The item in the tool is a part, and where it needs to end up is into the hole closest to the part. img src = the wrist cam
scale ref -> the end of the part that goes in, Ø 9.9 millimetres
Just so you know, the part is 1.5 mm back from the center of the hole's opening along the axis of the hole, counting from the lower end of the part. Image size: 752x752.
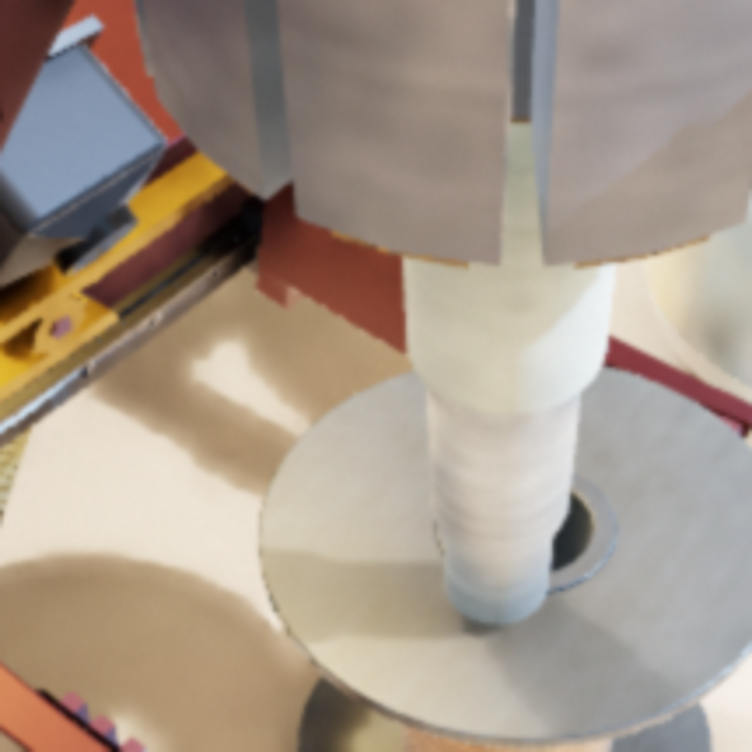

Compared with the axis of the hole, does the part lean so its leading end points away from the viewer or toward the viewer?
Away
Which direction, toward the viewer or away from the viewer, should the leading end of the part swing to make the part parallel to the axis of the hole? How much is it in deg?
Toward, 5°
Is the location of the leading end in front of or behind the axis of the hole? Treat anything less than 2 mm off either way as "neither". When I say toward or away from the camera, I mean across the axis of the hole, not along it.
In front
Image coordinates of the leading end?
(496, 588)
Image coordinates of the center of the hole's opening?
(526, 525)
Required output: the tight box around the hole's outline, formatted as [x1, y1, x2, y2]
[459, 478, 592, 574]
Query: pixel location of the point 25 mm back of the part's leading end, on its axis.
(501, 469)
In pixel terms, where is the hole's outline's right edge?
(592, 527)
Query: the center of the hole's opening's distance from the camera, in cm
14.7 cm
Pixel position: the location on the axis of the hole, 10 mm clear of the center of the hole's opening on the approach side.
(530, 474)
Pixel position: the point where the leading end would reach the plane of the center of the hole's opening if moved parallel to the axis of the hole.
(495, 594)
